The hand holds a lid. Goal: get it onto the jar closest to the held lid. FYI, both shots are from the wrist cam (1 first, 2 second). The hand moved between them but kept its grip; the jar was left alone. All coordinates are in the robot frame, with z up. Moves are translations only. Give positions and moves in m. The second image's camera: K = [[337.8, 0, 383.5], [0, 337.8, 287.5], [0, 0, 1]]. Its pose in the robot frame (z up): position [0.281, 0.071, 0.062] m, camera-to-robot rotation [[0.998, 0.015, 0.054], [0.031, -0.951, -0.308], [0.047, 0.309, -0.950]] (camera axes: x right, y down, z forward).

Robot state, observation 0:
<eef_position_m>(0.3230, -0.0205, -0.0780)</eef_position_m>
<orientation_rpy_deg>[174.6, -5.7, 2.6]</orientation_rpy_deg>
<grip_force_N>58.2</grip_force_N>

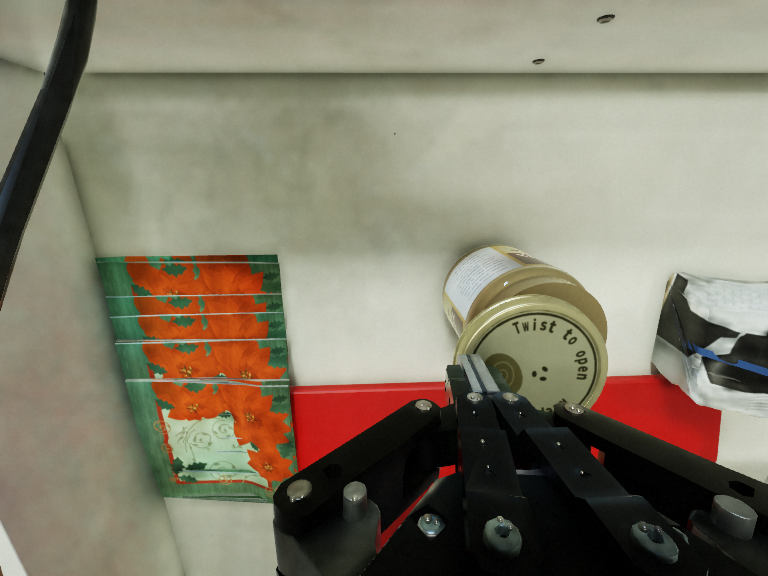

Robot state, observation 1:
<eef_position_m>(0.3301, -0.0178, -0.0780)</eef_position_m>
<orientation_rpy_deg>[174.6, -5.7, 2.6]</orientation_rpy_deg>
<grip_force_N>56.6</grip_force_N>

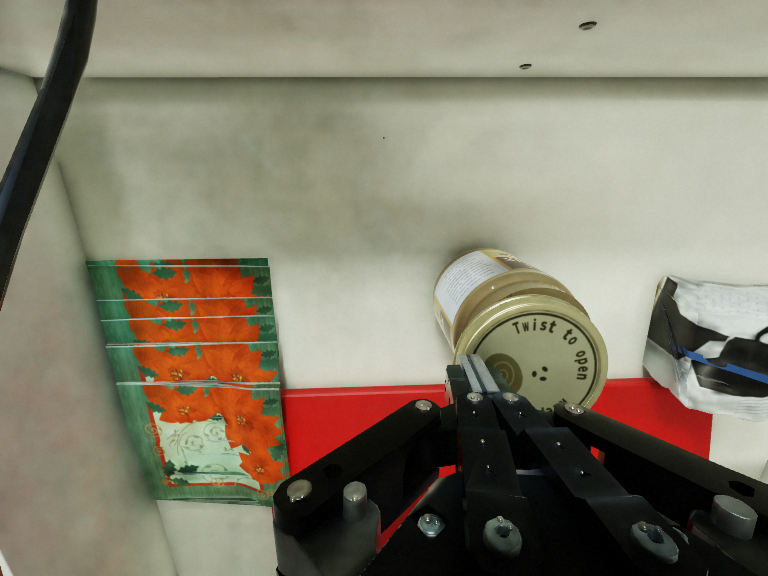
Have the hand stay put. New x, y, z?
(0.3301, -0.0178, -0.0780)

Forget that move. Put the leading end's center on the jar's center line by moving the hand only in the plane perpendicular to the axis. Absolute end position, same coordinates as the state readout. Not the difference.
(0.3356, -0.0127, -0.0780)

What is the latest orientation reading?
[174.6, -5.7, 2.6]
